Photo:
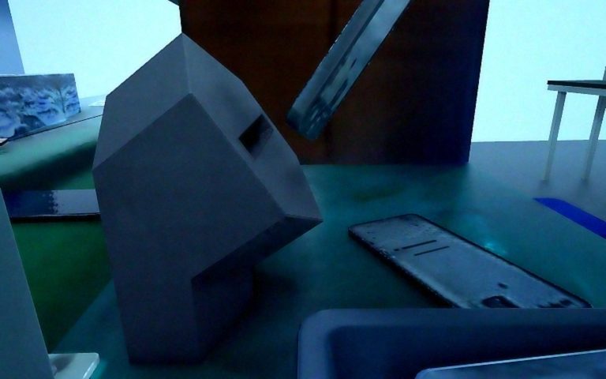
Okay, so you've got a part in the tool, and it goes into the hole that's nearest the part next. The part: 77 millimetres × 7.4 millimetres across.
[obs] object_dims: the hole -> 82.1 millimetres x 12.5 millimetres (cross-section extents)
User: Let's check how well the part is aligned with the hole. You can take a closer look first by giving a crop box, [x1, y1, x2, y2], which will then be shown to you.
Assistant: [140, 0, 510, 370]
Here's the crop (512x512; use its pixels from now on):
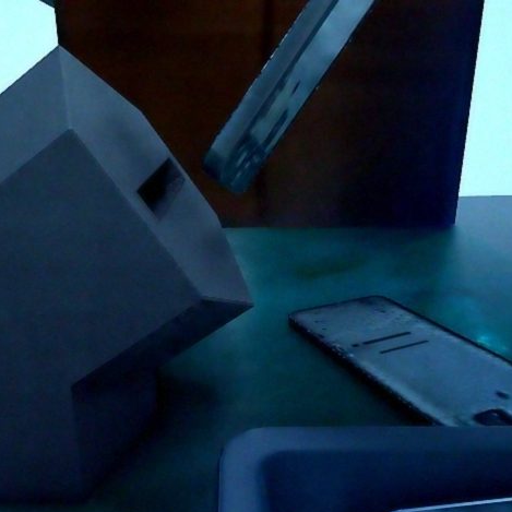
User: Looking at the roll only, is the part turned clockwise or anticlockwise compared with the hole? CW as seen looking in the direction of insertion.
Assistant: Clockwise
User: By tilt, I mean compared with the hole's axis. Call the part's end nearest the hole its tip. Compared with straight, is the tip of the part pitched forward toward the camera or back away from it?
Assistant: The tip is pitched forward toward the camera.
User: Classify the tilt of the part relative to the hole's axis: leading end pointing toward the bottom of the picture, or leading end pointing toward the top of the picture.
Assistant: Down
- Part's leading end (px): (222, 185)
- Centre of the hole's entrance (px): (165, 184)
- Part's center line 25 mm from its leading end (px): (259, 131)
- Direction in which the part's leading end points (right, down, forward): [-0.57, 0.81, 0.12]
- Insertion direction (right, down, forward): [-0.81, 0.54, 0.21]
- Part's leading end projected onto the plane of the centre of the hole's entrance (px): (184, 212)
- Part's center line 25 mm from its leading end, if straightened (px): (275, 147)
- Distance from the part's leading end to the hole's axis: 13.6 mm
